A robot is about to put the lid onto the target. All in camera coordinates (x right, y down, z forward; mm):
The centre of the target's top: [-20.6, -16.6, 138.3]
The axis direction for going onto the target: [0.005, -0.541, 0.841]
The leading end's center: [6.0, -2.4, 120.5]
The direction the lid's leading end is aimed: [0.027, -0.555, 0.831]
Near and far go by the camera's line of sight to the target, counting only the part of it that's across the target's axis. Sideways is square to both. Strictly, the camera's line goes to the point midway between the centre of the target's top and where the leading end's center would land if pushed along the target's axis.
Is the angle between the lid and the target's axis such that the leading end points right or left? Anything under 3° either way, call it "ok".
ok
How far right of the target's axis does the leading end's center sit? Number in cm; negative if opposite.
2.68
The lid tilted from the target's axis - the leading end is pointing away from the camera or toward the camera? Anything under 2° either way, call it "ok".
ok
